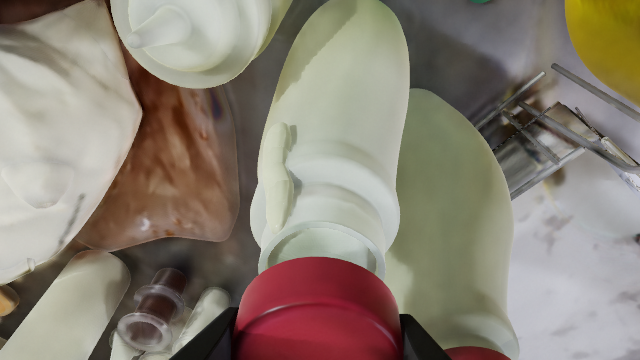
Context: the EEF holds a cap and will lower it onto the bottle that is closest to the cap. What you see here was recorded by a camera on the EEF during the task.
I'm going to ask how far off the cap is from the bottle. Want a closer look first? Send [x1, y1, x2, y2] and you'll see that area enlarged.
[200, 130, 420, 350]
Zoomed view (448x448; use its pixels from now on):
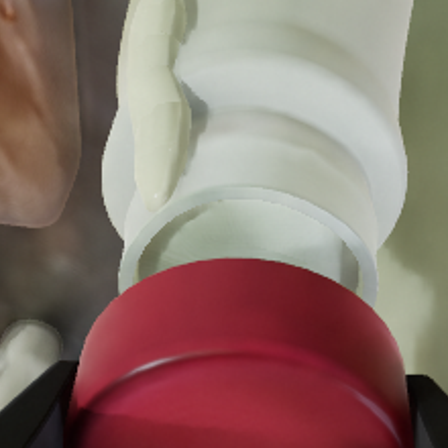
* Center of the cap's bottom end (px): (241, 384)
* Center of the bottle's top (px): (243, 290)
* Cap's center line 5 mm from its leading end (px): (239, 417)
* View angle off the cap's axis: 47°
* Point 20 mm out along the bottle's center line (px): (235, 418)
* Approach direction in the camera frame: [0.04, -0.52, 0.86]
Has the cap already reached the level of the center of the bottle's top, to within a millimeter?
No
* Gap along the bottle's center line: 12.1 mm
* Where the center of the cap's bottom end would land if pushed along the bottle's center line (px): (245, 310)
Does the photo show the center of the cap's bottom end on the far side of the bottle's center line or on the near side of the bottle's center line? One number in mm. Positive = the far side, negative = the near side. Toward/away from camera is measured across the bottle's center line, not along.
+3.5
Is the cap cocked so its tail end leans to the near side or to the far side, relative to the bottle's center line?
Near side
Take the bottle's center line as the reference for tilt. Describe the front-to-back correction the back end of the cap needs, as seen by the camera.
Leaning away from the camera
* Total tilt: 2°
